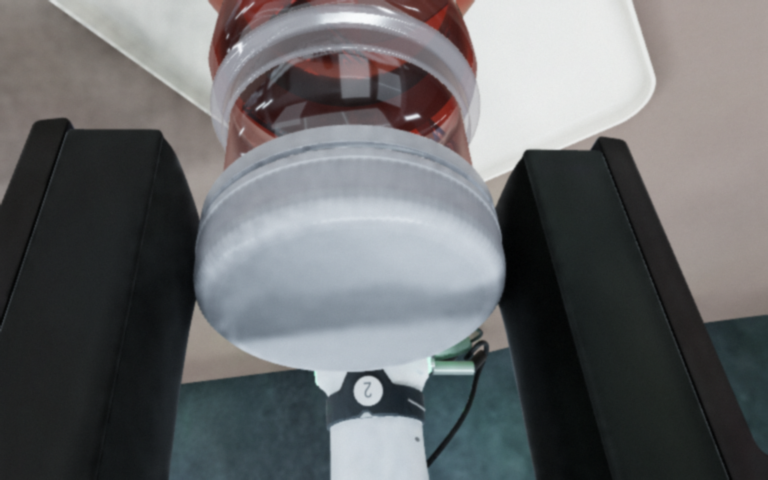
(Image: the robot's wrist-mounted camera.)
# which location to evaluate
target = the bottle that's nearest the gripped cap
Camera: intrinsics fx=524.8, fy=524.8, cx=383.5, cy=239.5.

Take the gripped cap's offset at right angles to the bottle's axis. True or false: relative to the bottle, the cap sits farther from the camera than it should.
True

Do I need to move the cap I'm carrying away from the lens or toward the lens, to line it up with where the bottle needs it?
I need to move it toward the lens.

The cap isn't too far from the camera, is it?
Yes, it is.

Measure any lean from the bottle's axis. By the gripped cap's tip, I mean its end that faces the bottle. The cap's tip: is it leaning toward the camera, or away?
away

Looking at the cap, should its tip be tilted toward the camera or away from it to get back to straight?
toward

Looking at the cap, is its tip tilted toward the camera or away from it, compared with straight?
away
